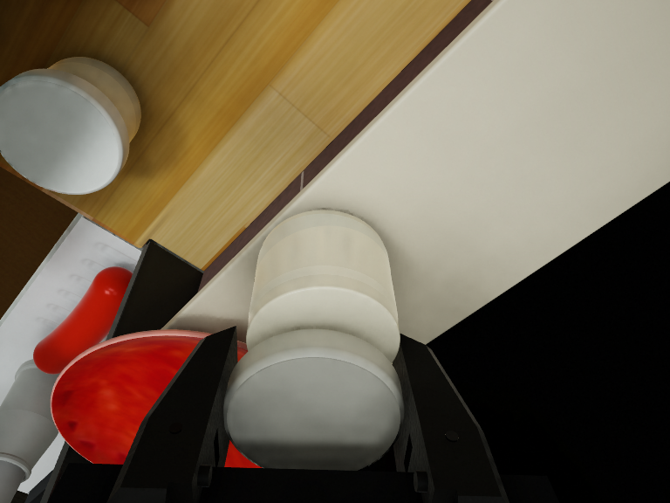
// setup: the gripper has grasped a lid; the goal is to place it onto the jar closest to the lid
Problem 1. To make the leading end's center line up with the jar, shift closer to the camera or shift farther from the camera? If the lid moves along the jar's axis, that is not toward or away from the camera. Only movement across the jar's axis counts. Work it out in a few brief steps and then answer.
Leading end at [314, 396], jar at [323, 345]
Gap along the axis ≈ 6.0 mm
Pushed straight on, it lands at [315, 377]
Its miss has a component of 32.0 px farther from the camera
Scale that way ≈ 2.52 px/mm
Offset = 32.0 / 2.52 = 12.7 mm
Answer: Closer

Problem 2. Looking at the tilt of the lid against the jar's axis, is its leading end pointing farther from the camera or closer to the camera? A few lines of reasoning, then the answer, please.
If it were straight, the lid would be seen about 54° from end-on
It's seen about 46° from end-on
Its rear end leans 54 - 46 = 8° closer to the camera, so its leading end points farther from the camera
Answer: Farther

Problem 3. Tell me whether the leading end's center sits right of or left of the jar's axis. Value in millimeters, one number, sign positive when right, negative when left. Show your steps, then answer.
Leading end at [314, 396], jar at [323, 345]
Gap along the axis ≈ 6.0 mm
Pushed straight on, it lands at [315, 377]
Its miss has a component of 8.2 px left
Scale that way ≈ 3.81 px/mm
Offset = 8.2 / 3.81 = 2.2 mm
Answer: -2.2

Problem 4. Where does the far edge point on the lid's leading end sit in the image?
[314, 454]

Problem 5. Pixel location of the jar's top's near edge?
[324, 287]

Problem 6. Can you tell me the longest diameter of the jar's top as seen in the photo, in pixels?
153

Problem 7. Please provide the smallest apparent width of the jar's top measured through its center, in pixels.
104

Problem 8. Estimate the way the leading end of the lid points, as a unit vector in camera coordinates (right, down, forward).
[-0.02, -0.49, 0.87]

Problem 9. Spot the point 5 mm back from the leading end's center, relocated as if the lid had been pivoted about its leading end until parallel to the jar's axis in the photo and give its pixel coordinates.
[314, 412]
